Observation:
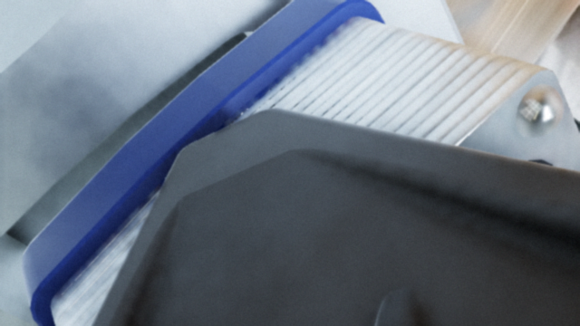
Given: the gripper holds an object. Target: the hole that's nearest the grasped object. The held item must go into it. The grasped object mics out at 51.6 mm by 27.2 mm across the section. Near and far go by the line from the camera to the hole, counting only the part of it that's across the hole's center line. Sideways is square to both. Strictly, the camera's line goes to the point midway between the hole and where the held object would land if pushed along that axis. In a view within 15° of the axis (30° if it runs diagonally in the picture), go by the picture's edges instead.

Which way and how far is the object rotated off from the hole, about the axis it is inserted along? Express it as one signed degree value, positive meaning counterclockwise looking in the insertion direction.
-2°
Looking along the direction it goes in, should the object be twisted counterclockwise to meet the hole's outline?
Yes.
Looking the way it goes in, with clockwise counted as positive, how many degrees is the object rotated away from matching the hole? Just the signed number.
+2
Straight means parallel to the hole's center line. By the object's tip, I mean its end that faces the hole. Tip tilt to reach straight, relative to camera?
10° toward the camera.
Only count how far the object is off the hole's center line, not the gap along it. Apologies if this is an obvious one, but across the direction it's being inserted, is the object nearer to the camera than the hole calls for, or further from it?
nearer
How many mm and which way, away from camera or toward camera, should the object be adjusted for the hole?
4 mm away from the camera.
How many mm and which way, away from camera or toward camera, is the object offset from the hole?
4 mm toward the camera.
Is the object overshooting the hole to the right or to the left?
right
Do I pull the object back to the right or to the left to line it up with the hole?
left
